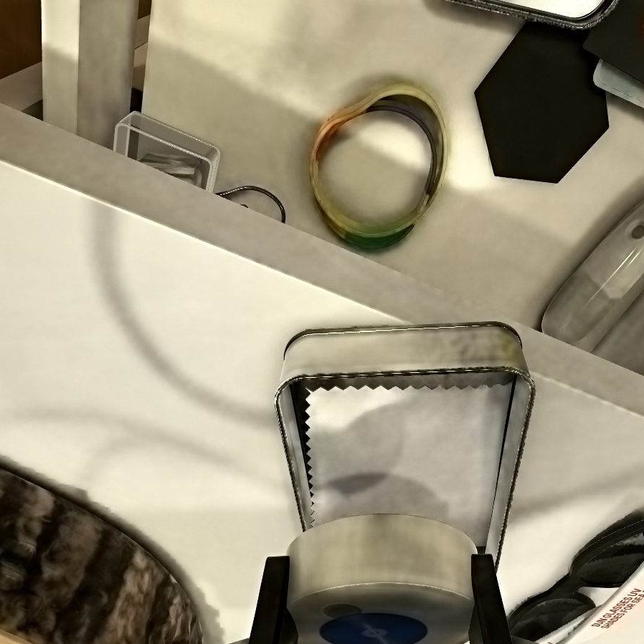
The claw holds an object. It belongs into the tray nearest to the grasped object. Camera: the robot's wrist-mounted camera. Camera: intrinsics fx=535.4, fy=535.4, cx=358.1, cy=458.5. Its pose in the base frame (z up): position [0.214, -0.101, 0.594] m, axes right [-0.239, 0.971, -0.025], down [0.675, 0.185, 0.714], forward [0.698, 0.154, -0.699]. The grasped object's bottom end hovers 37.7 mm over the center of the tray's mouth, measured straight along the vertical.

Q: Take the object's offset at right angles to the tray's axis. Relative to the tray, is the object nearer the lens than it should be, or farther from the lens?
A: Nearer
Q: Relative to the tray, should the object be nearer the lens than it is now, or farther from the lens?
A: Farther
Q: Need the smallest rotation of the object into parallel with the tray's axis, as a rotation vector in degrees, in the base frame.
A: [3, -6, 0]
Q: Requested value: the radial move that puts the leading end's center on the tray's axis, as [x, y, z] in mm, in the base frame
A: [30.8, 17.9, 0.0]
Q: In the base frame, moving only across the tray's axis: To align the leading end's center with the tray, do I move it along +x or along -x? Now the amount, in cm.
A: +x, 3.08 cm
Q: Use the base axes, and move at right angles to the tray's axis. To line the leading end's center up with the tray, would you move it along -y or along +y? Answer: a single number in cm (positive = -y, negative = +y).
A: -1.79
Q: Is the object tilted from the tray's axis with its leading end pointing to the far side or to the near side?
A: Near side
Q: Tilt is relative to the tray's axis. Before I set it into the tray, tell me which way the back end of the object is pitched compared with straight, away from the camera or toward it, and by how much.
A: Away from the camera by 6°
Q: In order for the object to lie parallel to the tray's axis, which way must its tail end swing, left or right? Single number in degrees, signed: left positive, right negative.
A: +1
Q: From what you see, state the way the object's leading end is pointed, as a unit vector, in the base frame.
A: [-0.10, -0.05, -0.99]
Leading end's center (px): (380, 562)
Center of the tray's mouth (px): (403, 529)
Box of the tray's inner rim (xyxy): [273, 371, 537, 621]
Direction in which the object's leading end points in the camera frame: [0.00, -0.79, 0.62]
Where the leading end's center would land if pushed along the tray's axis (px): (380, 469)
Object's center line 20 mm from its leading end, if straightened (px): (381, 625)
